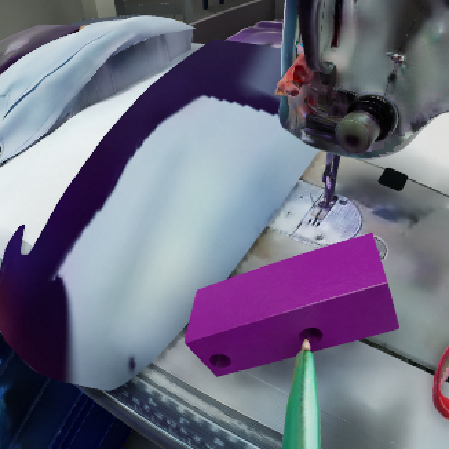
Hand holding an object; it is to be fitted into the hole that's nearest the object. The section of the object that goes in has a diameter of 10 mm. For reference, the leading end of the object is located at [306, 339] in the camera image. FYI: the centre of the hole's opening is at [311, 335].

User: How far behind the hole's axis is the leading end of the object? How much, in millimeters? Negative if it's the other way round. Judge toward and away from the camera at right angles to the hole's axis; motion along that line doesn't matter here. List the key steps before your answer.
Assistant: Leading end at [306, 339], hole at [311, 335]
Gap along the axis ≈ 2.1 mm
Pushed straight in, it lands at [305, 336]
Its miss has a component of 0.1 px toward the viewer
Scale that way ≈ 1.36 px/mm
Offset = 0.1 / 1.36 = 0.1 mm
So: -0.1

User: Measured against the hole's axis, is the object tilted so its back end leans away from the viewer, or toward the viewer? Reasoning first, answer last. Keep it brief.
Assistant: If it were straight, the object would be seen about 49° from end-on
It's seen about 57° from end-on
Its back end leans 57 - 49 = 8° away from the viewer, so its leading end points toward the viewer
So: away

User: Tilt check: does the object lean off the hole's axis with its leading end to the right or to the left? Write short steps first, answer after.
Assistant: Leading end at [306, 339]
50 mm back along its center line: [302, 439]
If it were straight, that would be at [311, 434]
The difference has a component of 10.4 px to the left
At about 2.46 px/mm, that's 10.4 / 2.46 = 4.2 mm
Its back end leans asin(4.2 / 50) = 5° that way, so its leading end points to the right
So: right

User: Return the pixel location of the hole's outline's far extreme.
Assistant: [311, 343]

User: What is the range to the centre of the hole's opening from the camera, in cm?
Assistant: 17.7 cm
